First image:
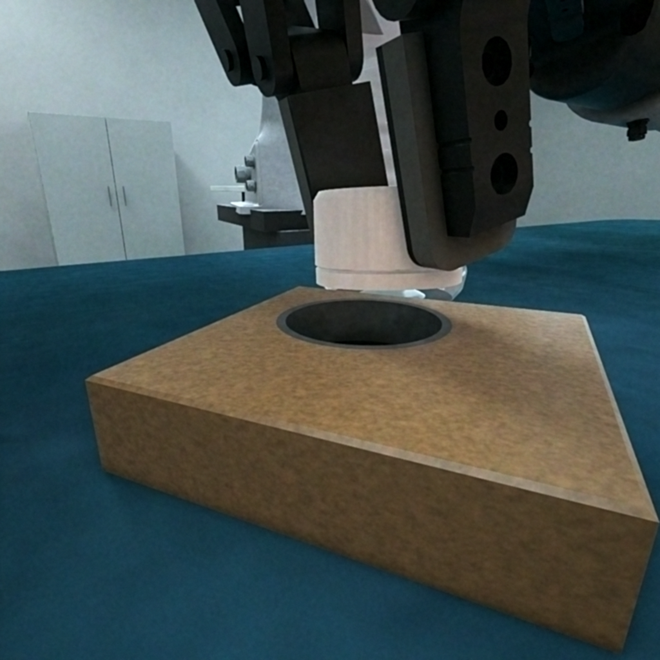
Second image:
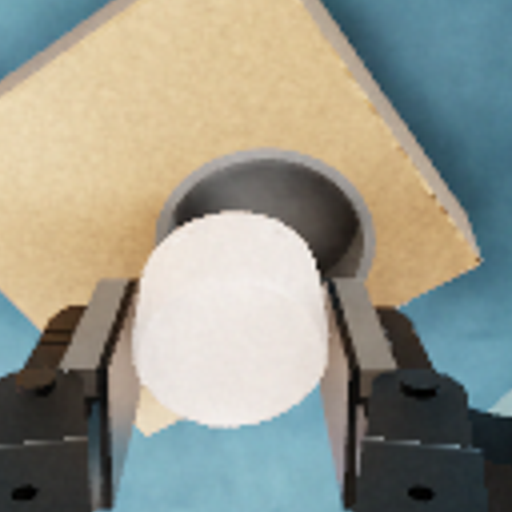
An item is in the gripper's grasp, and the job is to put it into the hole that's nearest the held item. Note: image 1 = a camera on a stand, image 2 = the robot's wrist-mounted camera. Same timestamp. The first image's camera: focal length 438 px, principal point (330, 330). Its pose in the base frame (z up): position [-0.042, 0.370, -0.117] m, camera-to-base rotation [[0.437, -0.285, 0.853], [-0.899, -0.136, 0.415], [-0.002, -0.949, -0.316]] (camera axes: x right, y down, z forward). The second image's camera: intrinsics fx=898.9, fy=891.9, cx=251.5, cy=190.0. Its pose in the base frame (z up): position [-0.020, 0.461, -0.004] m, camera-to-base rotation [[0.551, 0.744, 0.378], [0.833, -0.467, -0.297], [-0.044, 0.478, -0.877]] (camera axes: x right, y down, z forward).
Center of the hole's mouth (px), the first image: (362, 319)
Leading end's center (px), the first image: (387, 282)
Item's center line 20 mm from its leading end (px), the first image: (388, 191)
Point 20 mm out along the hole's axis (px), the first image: (364, 236)
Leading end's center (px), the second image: (230, 285)
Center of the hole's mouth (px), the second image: (264, 245)
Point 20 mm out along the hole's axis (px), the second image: (260, 307)
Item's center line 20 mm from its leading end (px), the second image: (230, 356)
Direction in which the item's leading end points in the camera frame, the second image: [-0.02, -0.48, 0.87]
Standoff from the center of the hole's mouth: 9.9 mm
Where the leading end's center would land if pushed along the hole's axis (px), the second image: (233, 256)
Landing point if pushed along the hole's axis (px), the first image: (385, 323)
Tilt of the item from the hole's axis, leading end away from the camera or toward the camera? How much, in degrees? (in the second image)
0°
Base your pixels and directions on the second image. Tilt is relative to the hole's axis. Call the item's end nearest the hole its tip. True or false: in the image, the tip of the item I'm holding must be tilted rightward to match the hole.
True
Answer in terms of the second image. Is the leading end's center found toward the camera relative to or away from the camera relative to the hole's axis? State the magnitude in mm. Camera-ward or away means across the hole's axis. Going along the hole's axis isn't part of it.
Away, 3.0 mm
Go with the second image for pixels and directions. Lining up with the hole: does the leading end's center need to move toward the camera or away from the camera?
Toward
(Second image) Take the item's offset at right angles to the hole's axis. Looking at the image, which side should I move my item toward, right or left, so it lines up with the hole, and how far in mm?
Right, 5.7 mm
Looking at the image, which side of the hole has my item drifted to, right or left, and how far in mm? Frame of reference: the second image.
Left, 5.7 mm
